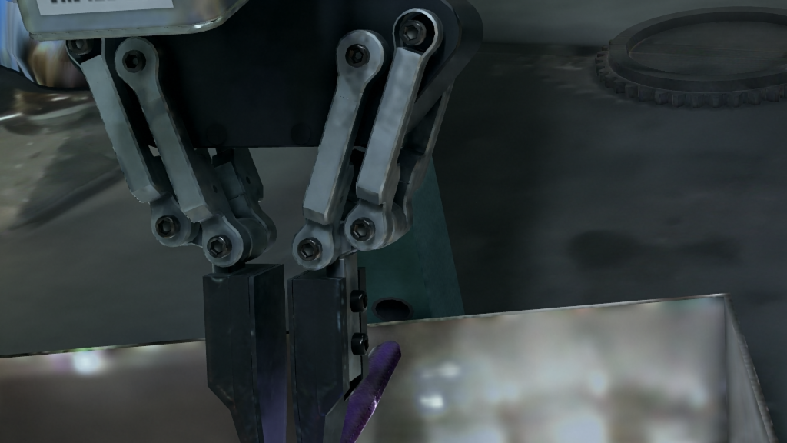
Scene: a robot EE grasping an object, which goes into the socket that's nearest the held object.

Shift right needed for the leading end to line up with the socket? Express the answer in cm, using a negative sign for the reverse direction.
-0.34
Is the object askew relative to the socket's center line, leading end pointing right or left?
Right
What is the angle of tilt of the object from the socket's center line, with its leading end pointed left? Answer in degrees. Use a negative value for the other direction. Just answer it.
-5
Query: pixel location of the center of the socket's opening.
[392, 310]
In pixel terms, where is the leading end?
[392, 343]
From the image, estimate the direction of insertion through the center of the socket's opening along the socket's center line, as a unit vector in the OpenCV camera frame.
[0.18, -0.43, 0.88]
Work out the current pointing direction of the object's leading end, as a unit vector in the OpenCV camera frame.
[0.27, -0.40, 0.87]
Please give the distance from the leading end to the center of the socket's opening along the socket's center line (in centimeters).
1.89 cm
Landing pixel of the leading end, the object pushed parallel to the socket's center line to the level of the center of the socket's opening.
[404, 311]
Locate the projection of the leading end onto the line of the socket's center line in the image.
[380, 342]
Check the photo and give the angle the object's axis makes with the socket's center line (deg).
5°
